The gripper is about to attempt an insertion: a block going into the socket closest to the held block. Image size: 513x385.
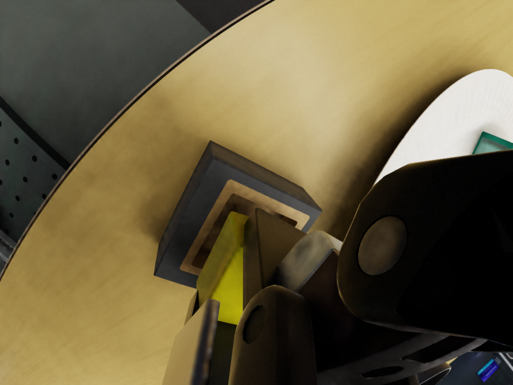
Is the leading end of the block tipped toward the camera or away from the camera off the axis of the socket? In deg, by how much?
0.2° toward
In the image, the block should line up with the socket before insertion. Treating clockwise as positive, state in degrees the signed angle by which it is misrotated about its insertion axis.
-4.6°
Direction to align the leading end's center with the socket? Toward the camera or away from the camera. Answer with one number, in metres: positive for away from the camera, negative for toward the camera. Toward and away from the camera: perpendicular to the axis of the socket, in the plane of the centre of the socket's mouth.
-0.0020
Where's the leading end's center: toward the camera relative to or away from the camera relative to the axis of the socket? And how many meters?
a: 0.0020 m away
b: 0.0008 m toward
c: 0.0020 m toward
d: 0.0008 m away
a
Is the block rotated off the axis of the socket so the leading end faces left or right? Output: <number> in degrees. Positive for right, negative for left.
0.2
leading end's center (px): [247, 258]
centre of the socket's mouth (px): [243, 244]
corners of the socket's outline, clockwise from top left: [232, 192], [298, 221], [252, 283], [190, 265]
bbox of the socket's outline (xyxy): [190, 192, 298, 283]
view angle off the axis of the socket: 38.4°
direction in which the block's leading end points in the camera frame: [-0.20, -0.43, 0.88]
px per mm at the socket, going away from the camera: 2.2
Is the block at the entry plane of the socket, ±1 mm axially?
no
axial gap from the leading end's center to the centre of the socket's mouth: 0.0055 m
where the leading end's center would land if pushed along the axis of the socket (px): [244, 248]
